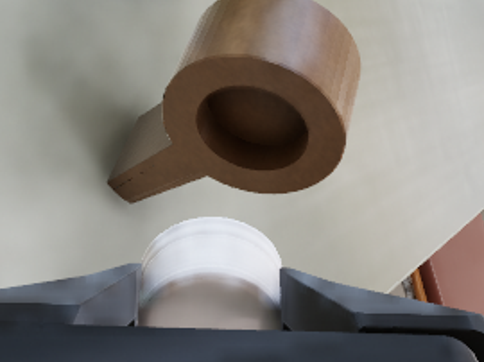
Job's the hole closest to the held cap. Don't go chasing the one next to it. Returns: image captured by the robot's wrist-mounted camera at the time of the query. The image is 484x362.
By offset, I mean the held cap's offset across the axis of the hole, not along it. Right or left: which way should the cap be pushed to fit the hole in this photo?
It should be pushed to the left.

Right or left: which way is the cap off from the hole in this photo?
It's off to the right.

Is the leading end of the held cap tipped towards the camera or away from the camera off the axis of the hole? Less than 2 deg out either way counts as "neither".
away

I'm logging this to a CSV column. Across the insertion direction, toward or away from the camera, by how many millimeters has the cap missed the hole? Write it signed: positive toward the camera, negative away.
10.1

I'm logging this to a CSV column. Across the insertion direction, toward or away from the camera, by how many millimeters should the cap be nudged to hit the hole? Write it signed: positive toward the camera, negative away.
-10.1

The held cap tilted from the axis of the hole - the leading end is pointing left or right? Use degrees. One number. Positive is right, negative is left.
-11

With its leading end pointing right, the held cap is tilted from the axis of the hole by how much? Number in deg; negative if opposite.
-11
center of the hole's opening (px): (251, 129)
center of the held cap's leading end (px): (211, 274)
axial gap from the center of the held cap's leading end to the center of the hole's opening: 55.8 mm
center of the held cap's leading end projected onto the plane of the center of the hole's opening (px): (266, 107)
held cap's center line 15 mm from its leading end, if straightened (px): (192, 332)
